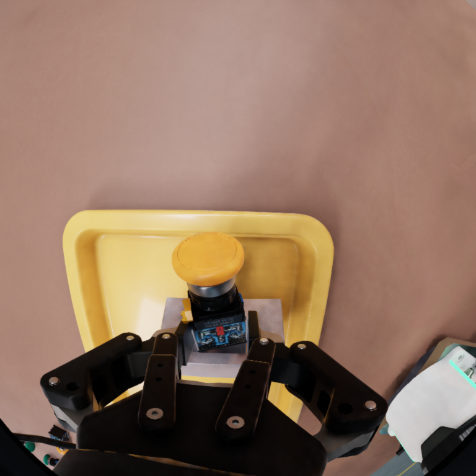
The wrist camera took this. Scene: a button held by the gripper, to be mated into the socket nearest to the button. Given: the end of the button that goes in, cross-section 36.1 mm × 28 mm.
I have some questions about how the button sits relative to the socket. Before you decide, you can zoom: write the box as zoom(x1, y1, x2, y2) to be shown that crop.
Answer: zoom(140, 200, 300, 360)
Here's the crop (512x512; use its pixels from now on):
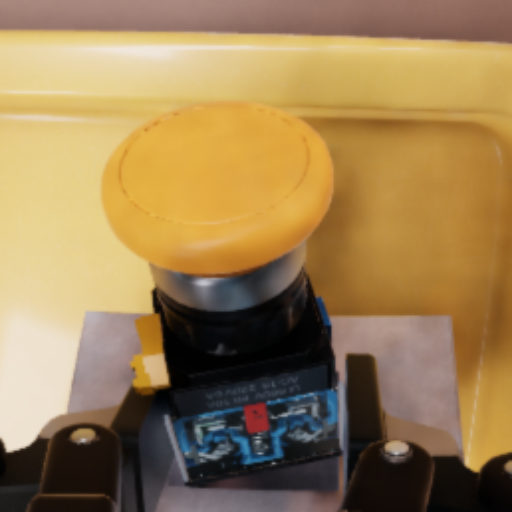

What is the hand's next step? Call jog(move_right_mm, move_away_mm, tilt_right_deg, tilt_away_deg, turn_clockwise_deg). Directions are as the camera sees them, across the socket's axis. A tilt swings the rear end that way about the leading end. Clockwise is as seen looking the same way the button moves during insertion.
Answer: jog(-0.1, -0.3, -1, -11, 14)

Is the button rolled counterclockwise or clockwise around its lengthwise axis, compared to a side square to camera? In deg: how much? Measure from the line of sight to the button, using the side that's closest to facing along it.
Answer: counterclockwise, 3°

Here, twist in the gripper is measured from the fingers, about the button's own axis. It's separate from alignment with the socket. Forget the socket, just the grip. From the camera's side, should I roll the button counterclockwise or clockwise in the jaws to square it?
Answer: clockwise

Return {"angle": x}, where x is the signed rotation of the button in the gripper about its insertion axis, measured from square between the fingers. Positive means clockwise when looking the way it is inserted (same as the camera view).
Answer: {"angle": -15}
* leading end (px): (254, 421)
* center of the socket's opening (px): (255, 428)
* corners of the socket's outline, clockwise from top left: (180, 368), (338, 371), (339, 491), (168, 486)
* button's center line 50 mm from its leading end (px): (230, 274)
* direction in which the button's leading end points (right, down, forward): [0.04, 0.82, 0.58]
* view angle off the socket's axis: 22°
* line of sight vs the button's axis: 33°
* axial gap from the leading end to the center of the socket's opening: 4 mm
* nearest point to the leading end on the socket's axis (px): (254, 423)
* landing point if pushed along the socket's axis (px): (255, 427)
